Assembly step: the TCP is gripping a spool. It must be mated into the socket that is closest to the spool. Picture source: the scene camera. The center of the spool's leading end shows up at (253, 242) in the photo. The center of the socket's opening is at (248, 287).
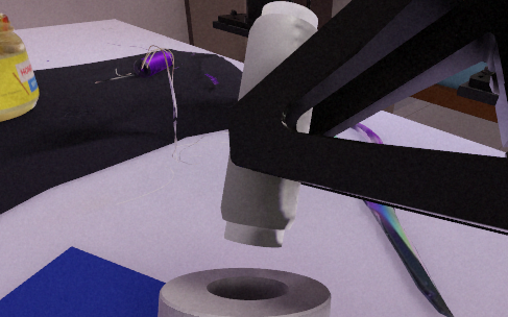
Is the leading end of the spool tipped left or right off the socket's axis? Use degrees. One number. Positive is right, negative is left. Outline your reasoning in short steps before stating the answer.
Leading end at (253, 242)
50 mm back along its center line: (285, 46)
If it were straight, that would be at (265, 40)
The difference has a component of 19.6 px right
At about 4.02 px/mm, that's 19.6 / 4.02 = 4.9 mm
Its back end leans asin(4.9 / 50) = 6° that way, so its leading end points left
Final answer: -6

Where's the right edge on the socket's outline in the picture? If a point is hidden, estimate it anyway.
(289, 288)

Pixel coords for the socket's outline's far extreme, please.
(249, 276)

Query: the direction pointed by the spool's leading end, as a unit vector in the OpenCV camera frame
[-0.16, 0.99, -0.05]

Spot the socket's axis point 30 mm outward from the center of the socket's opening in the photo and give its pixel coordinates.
(256, 166)

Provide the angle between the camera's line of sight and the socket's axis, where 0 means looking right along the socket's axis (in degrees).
74

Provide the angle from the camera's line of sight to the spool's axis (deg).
82

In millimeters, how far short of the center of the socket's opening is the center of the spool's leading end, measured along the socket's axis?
11.3 mm

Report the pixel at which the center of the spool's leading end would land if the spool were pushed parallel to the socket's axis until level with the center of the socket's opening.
(250, 287)

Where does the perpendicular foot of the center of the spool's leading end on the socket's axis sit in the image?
(251, 241)
